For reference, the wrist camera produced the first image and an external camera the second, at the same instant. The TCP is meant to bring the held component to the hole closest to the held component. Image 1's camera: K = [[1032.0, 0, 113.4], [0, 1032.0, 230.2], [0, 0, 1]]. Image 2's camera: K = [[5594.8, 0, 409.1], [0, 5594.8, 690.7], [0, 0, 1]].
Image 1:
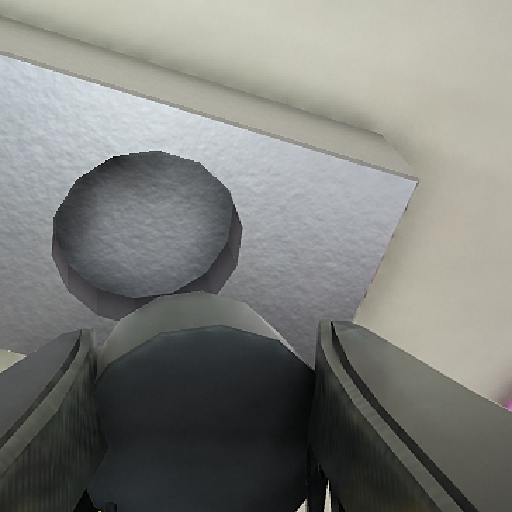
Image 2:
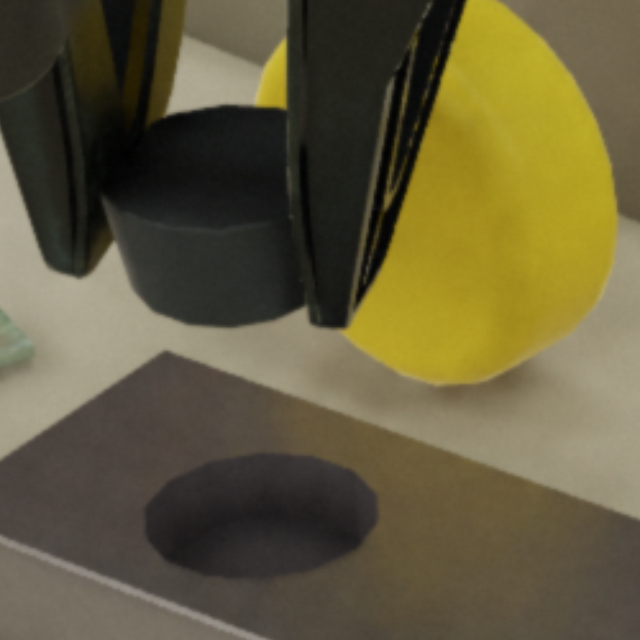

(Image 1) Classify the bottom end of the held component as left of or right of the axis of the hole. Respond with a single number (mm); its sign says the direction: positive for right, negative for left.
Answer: +1.7
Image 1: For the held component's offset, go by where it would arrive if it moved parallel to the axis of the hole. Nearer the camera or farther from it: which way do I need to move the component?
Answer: Nearer the camera.
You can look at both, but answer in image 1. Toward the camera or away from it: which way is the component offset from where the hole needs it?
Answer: Away
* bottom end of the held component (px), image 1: [189, 373]
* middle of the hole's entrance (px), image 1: [146, 241]
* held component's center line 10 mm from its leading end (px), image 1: [201, 432]
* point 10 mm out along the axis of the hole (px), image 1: [153, 280]
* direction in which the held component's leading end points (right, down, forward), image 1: [-0.04, -0.38, 0.92]
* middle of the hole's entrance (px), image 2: [260, 515]
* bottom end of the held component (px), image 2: [233, 280]
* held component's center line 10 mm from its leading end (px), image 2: [225, 184]
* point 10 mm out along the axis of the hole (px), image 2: [253, 421]
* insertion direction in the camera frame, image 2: [0.05, 0.83, 0.56]
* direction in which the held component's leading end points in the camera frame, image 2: [0.06, 0.82, 0.57]
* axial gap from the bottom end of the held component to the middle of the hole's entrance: 22.2 mm
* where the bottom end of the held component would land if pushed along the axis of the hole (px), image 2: [250, 488]
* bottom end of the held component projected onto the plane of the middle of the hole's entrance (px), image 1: [168, 272]
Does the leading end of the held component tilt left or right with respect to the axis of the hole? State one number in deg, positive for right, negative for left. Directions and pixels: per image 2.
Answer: +1
